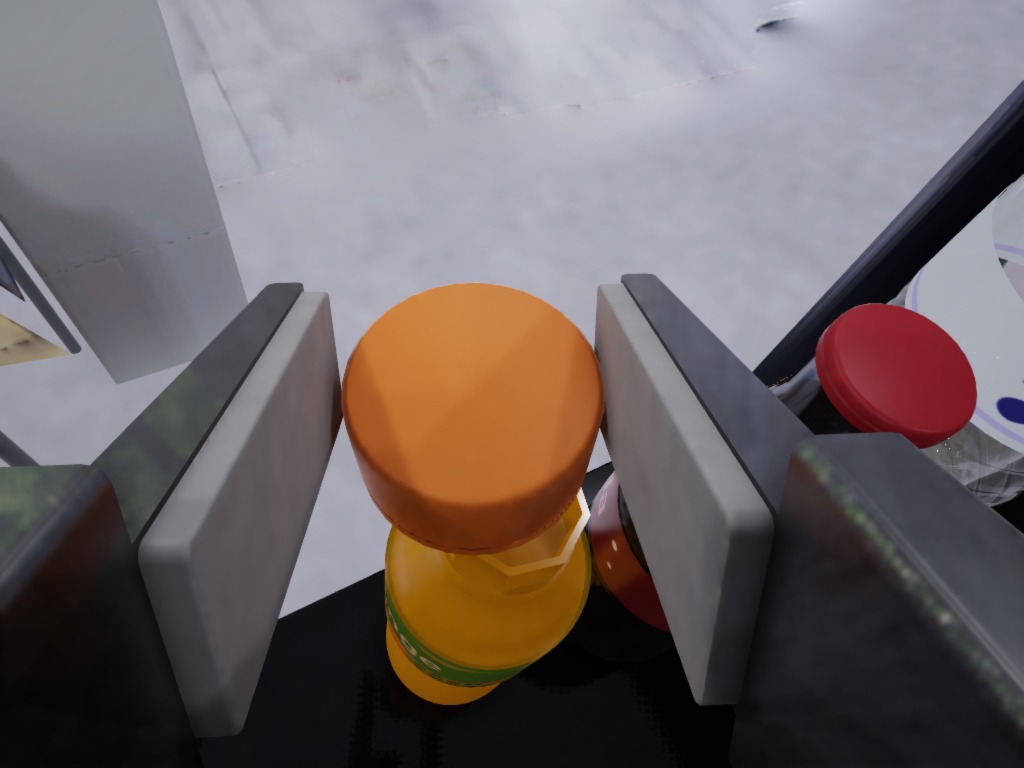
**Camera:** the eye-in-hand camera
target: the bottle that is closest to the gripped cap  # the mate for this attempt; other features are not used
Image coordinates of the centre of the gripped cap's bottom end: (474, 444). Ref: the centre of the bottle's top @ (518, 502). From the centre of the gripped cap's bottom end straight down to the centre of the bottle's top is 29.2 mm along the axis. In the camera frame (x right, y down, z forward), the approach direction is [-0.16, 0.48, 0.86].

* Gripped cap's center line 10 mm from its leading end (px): (474, 410)
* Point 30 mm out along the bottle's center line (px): (553, 434)
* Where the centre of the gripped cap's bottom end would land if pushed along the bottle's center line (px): (456, 510)
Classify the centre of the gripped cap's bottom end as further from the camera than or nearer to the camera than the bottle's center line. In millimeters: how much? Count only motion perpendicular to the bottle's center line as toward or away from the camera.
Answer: 6 mm nearer
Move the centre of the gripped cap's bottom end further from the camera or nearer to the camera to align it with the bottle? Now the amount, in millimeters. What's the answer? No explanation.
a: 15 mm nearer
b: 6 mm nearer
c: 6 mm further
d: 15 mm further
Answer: c
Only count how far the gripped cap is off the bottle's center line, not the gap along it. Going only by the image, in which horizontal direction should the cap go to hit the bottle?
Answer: Rightward
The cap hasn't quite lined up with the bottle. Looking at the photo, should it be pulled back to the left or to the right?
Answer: It should be pulled back to the right.
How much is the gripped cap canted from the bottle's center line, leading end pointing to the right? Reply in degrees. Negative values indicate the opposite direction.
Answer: 7
